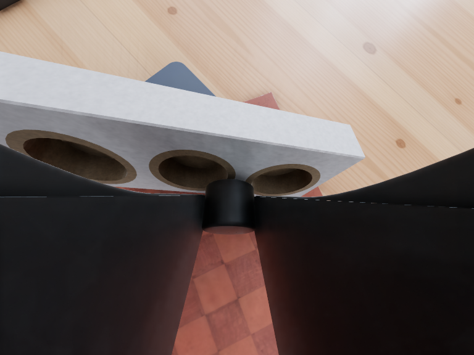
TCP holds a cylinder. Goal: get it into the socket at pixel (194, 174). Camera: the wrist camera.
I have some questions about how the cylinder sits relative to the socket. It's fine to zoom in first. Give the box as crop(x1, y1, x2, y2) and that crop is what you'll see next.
crop(130, 80, 320, 270)
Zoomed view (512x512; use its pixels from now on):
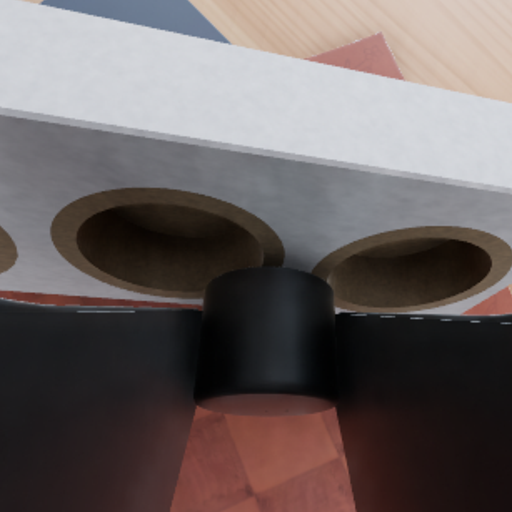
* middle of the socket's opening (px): [174, 255]
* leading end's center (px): [269, 295]
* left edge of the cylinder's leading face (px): [204, 291]
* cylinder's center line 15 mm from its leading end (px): [267, 361]
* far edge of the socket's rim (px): [180, 291]
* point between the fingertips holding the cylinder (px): [263, 328]
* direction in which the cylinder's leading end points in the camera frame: [0.00, -0.88, 0.47]
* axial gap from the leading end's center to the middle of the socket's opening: 1.8 mm
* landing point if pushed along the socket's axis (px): [269, 288]
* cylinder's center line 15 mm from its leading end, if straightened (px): [268, 361]
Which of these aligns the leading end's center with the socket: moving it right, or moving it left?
left
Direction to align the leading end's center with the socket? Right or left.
left
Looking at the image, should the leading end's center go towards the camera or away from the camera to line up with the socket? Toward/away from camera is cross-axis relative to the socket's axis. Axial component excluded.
towards
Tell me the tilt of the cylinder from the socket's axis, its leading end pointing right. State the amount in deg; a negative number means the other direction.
0.9
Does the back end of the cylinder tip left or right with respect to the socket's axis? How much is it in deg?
0.9° left
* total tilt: 1.0°
